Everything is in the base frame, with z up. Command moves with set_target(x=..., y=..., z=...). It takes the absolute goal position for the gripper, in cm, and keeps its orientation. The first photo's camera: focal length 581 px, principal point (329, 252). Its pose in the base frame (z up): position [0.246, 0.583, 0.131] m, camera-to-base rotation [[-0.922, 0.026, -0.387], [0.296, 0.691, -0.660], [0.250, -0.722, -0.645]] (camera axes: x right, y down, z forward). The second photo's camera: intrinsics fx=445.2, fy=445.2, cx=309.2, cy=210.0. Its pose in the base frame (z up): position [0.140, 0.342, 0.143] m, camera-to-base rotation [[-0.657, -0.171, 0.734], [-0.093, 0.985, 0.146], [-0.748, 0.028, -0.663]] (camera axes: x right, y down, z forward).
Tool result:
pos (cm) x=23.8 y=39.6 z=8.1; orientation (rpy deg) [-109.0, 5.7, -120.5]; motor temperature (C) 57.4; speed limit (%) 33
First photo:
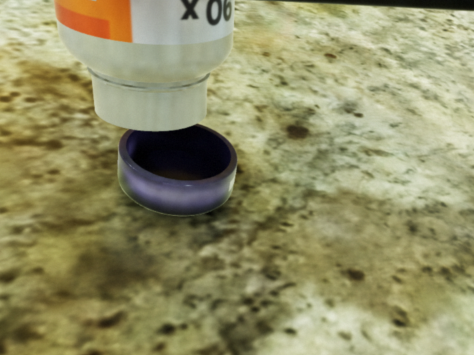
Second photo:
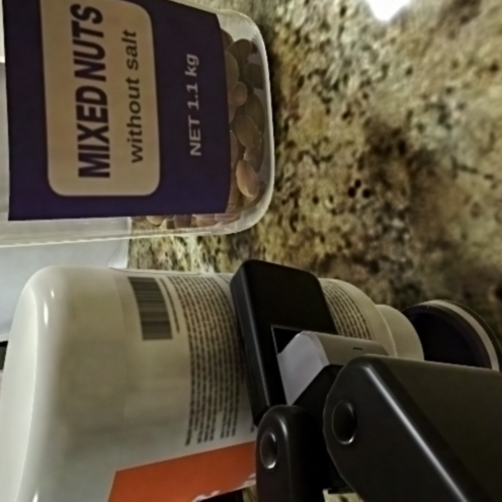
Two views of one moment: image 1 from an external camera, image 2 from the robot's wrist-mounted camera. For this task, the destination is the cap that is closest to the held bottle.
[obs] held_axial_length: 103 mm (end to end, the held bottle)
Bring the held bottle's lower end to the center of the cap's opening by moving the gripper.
set_target(x=22.8, y=39.8, z=6.7)

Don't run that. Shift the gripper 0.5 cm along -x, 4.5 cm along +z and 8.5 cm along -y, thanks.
set_target(x=23.3, y=31.1, z=12.6)
